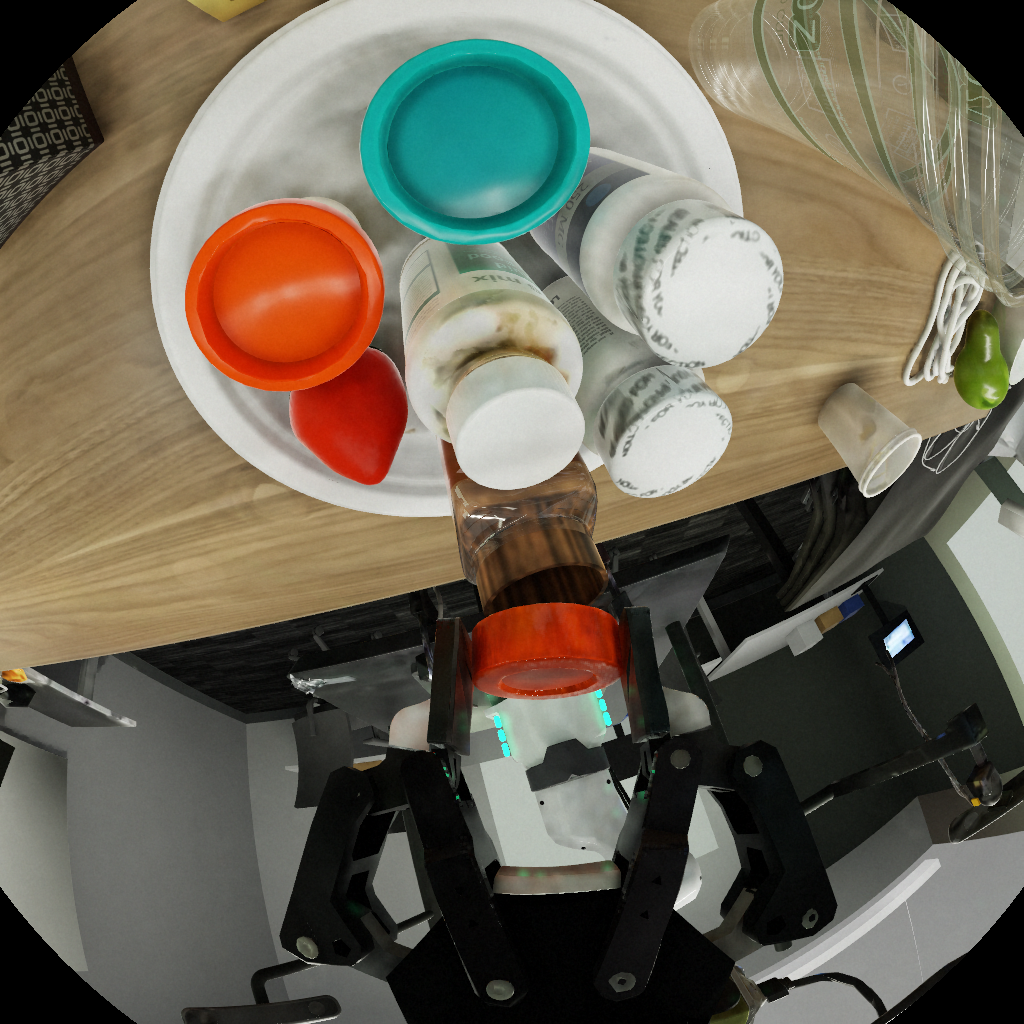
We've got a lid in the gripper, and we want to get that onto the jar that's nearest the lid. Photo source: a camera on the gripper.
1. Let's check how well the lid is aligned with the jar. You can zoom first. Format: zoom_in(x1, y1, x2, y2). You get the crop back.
zoom_in(420, 500, 660, 740)
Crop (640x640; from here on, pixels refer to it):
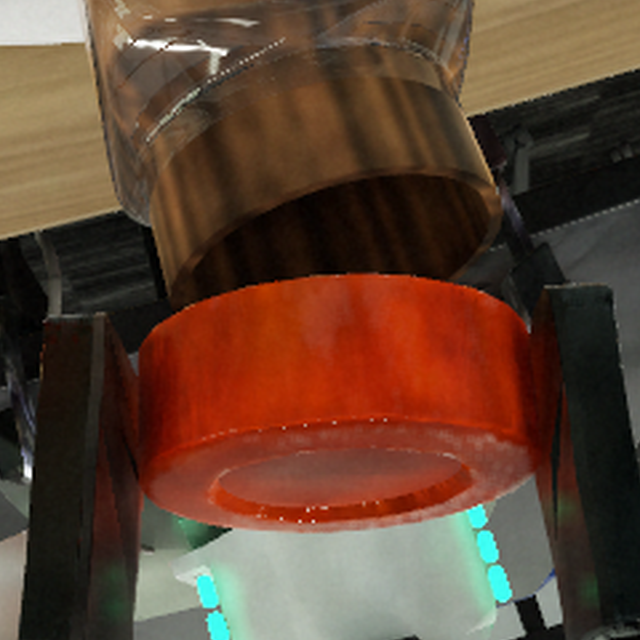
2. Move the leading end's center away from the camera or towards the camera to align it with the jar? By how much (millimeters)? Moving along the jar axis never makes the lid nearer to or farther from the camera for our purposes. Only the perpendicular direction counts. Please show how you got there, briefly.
Leading end at [333, 359], jar at [340, 266]
Gap along the axis ≈ 5.5 mm
Pushed straight on, it lands at [320, 317]
Its miss has a component of 41.6 px away from the camera
Scale that way ≈ 3.72 px/mm
Offset = 41.6 / 3.72 = 11.2 mm
Answer: Towards, 11.2 mm
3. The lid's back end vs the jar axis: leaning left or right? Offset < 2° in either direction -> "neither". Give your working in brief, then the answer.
Leading end at [333, 359]
10 mm back along its center line: [338, 442]
If it were straight, that would be at [359, 439]
The difference has a component of 20.7 px left
At about 9.21 px/mm, that's 20.7 / 9.21 = 2.2 mm
Its back end leans asin(2.2 / 10) = 13° that way, so its leading end points right
Answer: Left
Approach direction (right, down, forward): [-0.25, -0.75, 0.61]
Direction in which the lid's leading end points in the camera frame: [-0.02, -0.78, 0.62]
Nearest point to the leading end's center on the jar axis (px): [355, 311]
